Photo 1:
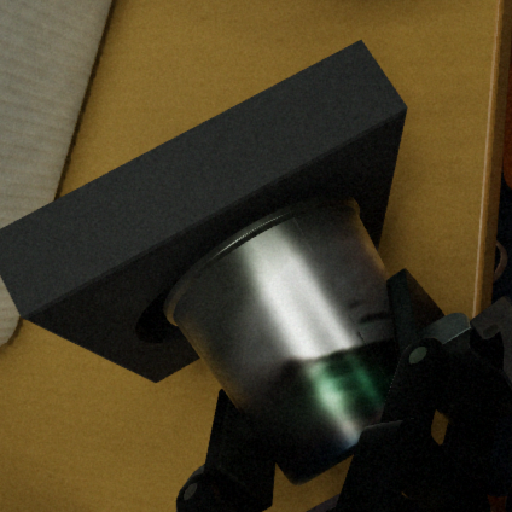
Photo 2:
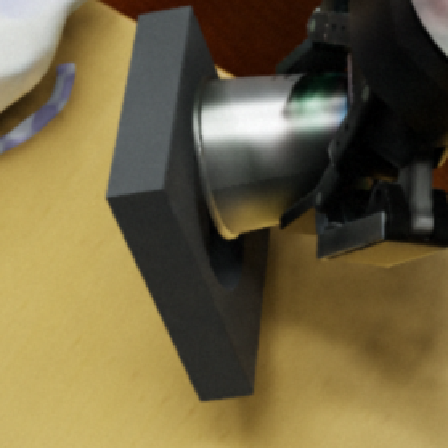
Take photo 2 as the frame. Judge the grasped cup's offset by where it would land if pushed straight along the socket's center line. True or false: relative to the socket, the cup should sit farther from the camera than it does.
True
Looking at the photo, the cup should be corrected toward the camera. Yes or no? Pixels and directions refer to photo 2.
No
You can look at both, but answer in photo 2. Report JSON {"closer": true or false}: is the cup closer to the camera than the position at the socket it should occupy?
{"closer": true}
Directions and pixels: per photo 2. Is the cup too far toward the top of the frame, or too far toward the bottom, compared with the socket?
Too far toward the top
